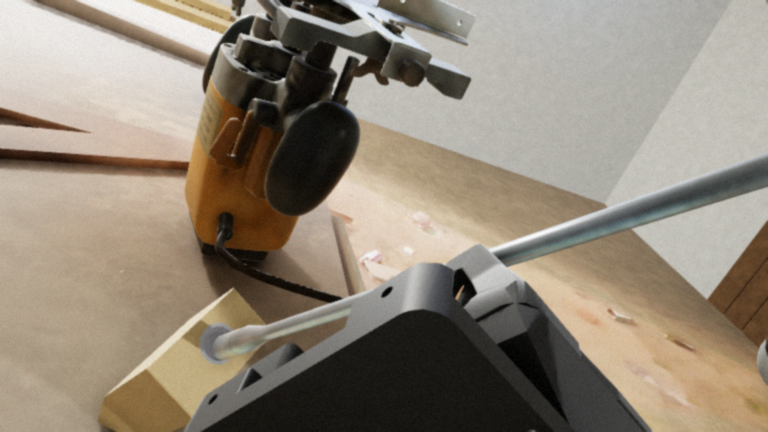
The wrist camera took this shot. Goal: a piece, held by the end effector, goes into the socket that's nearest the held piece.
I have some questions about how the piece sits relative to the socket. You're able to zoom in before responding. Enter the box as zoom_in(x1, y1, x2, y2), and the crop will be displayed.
zoom_in(160, 300, 260, 400)
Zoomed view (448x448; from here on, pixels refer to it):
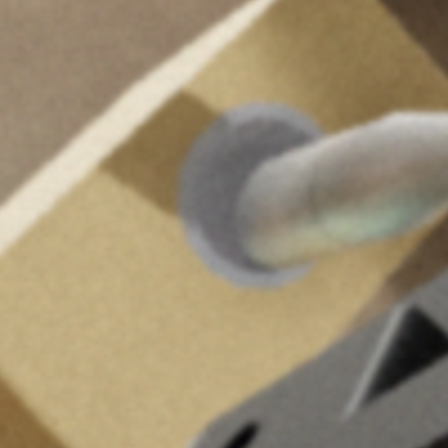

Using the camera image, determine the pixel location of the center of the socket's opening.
[263, 193]

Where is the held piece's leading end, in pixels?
[287, 211]

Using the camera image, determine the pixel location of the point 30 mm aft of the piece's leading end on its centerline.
[404, 169]

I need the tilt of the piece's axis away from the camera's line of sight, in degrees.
28 degrees

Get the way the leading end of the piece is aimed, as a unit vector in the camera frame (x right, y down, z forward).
[-0.65, 0.32, 0.70]

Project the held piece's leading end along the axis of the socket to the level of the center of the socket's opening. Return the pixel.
[273, 219]

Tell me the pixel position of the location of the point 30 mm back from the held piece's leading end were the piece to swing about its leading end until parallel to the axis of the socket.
[413, 133]

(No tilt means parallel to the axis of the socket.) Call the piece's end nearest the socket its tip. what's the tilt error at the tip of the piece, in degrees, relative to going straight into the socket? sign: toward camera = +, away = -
-6°

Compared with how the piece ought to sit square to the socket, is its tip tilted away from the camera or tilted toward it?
Away from the camera

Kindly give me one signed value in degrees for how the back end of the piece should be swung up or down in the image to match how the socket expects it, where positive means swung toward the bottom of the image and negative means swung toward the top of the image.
-6°

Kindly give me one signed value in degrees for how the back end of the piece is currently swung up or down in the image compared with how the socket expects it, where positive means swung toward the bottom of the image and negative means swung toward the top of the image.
+6°
